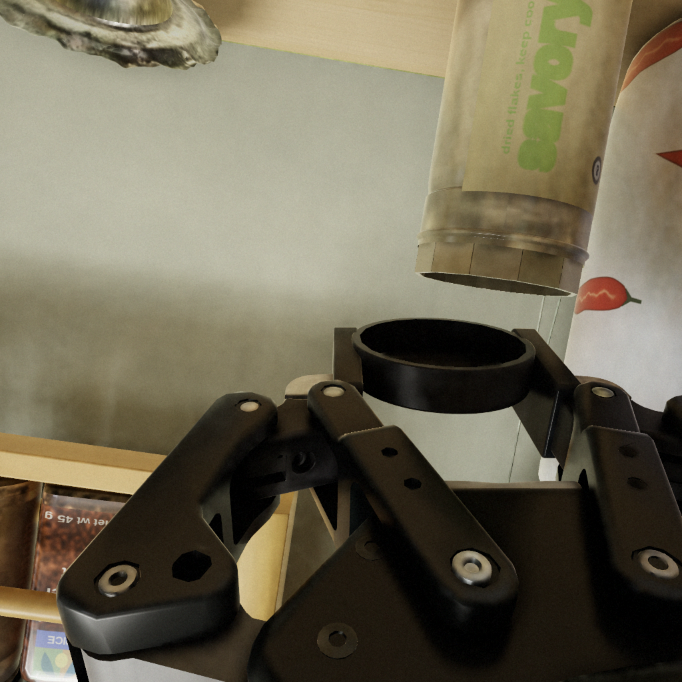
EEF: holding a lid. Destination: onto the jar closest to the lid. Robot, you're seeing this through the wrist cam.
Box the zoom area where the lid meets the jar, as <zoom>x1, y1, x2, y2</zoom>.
<zoom>210, 160, 630, 580</zoom>
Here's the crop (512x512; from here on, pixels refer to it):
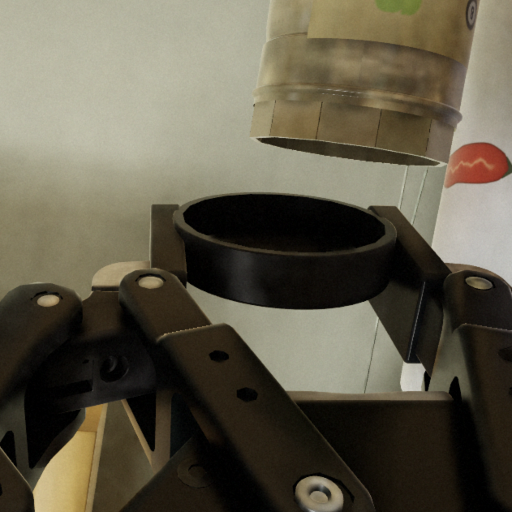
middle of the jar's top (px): [345, 152]
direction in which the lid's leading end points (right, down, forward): [0.02, -0.96, -0.29]
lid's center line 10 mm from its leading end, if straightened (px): [274, 261]
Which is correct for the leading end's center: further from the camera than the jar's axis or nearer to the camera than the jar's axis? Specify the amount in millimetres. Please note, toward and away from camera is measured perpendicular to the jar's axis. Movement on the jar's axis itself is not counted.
Can't tell exactly from this view: probably between 10.0 mm nearer and 1.0 mm further. A closer look or another angle would help.
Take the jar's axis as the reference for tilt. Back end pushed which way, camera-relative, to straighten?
Toward the camera.
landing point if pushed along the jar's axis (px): [294, 144]
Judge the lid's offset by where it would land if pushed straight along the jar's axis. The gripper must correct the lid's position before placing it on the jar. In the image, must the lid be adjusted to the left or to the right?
To the right
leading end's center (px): [282, 219]
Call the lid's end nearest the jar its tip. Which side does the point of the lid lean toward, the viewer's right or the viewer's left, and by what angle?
The viewer's left, 4.1°
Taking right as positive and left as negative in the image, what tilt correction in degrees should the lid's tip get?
4.1°
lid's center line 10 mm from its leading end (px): [278, 260]
